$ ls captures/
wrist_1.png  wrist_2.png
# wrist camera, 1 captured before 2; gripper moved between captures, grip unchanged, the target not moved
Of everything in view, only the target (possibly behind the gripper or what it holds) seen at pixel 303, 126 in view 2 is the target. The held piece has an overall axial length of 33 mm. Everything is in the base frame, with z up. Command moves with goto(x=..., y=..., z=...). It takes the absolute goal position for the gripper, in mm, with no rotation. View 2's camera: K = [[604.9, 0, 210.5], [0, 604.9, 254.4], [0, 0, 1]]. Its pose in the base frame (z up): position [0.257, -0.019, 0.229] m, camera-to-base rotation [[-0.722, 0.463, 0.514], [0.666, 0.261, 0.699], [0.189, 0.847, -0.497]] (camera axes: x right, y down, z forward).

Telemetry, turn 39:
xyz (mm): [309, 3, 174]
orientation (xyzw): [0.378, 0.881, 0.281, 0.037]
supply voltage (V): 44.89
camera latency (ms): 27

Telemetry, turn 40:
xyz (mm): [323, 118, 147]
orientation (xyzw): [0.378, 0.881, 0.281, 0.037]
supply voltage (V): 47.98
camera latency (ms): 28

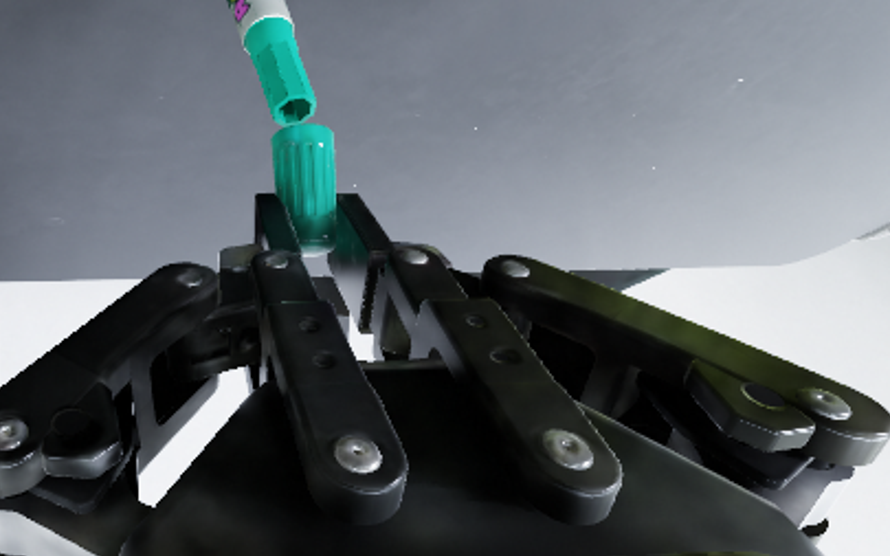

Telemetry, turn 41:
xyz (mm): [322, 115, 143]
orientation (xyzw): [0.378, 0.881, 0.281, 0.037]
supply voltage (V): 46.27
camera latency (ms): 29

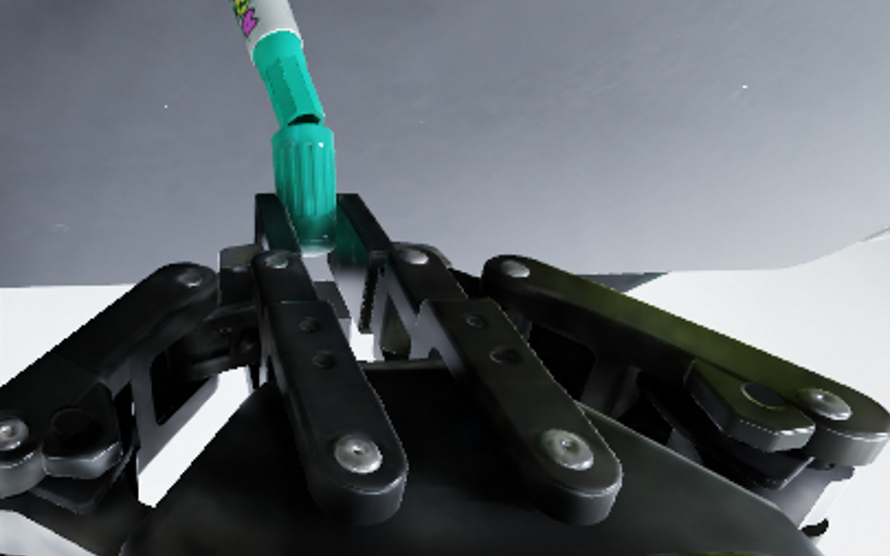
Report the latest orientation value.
[0.378, 0.881, 0.281, 0.037]
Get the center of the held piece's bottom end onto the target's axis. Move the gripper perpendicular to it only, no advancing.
goto(x=321, y=118, z=143)
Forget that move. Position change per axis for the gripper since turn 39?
[13, 112, -31]
